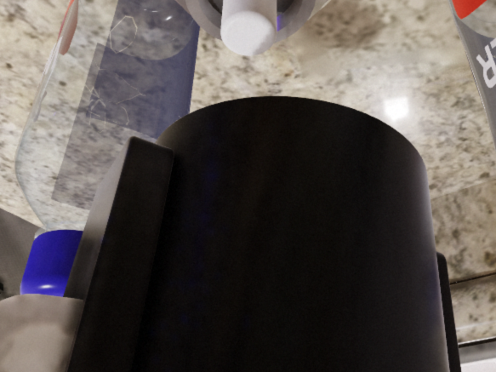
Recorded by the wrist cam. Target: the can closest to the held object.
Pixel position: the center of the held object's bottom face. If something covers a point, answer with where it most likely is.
(284, 185)
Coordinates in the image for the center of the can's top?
(248, 37)
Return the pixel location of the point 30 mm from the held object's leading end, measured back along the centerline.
(273, 349)
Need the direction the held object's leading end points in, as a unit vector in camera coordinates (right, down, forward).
[0.09, -0.80, 0.59]
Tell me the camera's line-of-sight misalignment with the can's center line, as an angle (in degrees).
41°
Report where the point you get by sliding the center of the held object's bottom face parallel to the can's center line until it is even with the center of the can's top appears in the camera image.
(282, 69)
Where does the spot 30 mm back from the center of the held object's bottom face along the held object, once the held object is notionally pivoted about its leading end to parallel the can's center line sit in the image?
(288, 348)
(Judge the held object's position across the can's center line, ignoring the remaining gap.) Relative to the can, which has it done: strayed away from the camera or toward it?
away
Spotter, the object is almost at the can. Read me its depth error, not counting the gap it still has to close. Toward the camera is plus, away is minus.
-9 mm
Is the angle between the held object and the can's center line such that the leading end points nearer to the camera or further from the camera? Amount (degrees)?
nearer, 1°
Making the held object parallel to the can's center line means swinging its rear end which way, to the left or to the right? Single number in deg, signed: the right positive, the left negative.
+4
